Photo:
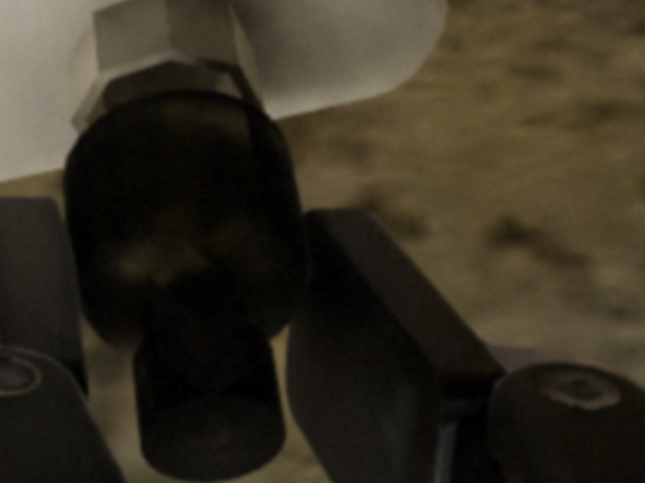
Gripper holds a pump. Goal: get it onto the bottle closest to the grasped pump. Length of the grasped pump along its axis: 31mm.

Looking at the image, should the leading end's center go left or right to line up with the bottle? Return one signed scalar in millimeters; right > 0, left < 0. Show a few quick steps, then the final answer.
Leading end at [176, 172], bottle at [167, 117]
Gap along the axis ≈ 5.8 mm
Pushed straight on, it lands at [170, 128]
Its miss has a component of 1.5 px right
Scale that way ≈ 9.74 px/mm
Offset = 1.5 / 9.74 = 0.2 mm
So: -0.2
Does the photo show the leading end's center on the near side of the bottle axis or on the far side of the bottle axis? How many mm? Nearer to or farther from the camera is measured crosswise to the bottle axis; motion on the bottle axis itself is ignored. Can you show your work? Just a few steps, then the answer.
Leading end at [176, 172], bottle at [167, 117]
Gap along the axis ≈ 5.8 mm
Pushed straight on, it lands at [170, 128]
Its miss has a component of 12.0 px to the far side
Scale that way ≈ 6.43 px/mm
Offset = 12.0 / 6.43 = 1.9 mm
So: far side, 1.9 mm
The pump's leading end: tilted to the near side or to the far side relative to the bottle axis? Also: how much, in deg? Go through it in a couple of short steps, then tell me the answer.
If it were straight, the pump would be seen about 50° from end-on
It's seen about 52° from end-on
Its tail end leans 52 - 50 = 2° to the far side, so its leading end points to the near side
So: near side, 2°
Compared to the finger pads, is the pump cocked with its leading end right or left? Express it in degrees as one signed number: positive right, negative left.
0
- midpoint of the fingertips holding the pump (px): [174, 293]
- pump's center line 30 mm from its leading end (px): [212, 439]
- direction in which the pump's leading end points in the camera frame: [-0.04, -0.71, 0.70]
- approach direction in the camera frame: [-0.03, -0.69, 0.73]
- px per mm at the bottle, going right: 9.8
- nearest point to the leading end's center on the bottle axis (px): [173, 160]
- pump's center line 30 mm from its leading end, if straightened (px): [210, 433]
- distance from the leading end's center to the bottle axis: 1.9 mm
